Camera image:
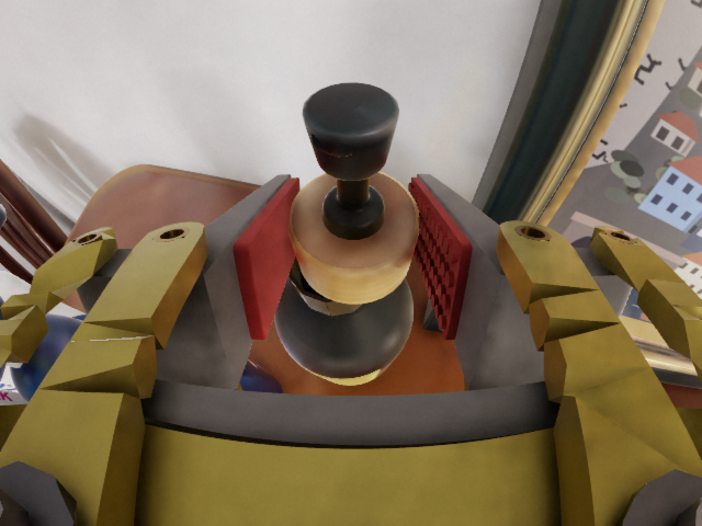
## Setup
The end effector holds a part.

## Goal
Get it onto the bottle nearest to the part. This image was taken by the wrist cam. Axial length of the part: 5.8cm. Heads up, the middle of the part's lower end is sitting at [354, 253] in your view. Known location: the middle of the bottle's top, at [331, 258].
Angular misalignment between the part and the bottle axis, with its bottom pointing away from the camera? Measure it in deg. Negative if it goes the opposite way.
-5
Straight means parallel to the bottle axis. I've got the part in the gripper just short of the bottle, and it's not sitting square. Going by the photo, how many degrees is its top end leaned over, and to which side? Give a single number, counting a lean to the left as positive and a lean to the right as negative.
-2°
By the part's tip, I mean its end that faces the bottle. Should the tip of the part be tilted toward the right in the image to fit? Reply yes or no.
yes
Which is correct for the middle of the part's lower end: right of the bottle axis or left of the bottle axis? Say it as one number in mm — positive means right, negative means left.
8
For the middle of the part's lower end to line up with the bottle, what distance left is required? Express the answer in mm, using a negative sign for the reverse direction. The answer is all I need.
8
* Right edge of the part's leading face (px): [409, 246]
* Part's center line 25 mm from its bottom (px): [353, 206]
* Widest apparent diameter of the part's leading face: 111 px
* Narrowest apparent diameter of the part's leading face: 97 px
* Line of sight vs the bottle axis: 25 degrees
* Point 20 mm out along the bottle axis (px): [324, 229]
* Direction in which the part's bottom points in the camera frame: [0.02, 0.47, 0.88]
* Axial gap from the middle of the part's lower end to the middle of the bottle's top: 3 mm
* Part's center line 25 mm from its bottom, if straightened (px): [351, 213]
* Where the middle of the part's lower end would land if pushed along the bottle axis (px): [354, 257]
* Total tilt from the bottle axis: 5 degrees
